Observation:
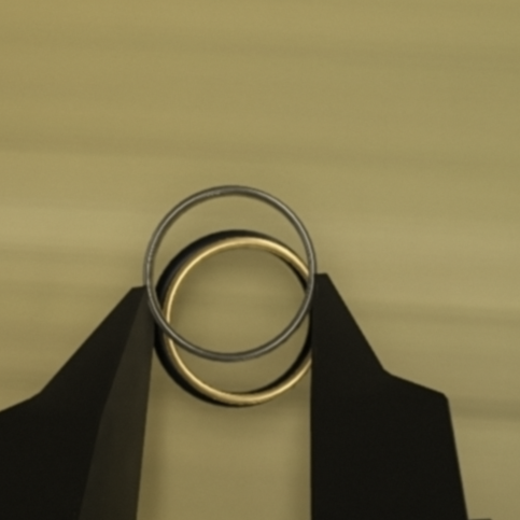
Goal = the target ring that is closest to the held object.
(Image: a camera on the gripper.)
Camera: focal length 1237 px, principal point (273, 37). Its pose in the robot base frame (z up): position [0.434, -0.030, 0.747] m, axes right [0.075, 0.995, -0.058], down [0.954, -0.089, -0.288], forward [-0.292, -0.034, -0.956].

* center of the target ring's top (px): (243, 318)
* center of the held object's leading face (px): (231, 273)
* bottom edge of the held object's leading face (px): (230, 363)
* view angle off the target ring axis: 6 degrees
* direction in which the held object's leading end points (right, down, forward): [0.07, 0.31, 0.95]
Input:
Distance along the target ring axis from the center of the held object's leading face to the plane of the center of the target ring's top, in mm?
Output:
Can't tell exactly from nearly end-on: roughly 0 to 18 mm. A look from the side would settle it.
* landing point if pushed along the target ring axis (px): (240, 284)
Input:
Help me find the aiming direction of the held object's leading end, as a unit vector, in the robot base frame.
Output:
[0.02, 0.01, -1.00]
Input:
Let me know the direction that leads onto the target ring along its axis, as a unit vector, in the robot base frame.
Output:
[0.00, 0.00, -1.00]
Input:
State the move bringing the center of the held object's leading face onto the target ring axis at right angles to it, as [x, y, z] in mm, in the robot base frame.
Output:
[4.4, 0.1, 0.0]
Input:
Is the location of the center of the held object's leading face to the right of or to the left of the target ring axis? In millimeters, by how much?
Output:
0.4 mm left
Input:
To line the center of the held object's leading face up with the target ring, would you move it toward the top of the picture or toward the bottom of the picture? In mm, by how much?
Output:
4.4 mm down
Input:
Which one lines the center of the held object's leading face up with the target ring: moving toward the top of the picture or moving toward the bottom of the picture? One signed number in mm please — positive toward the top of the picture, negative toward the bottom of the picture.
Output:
-4.4
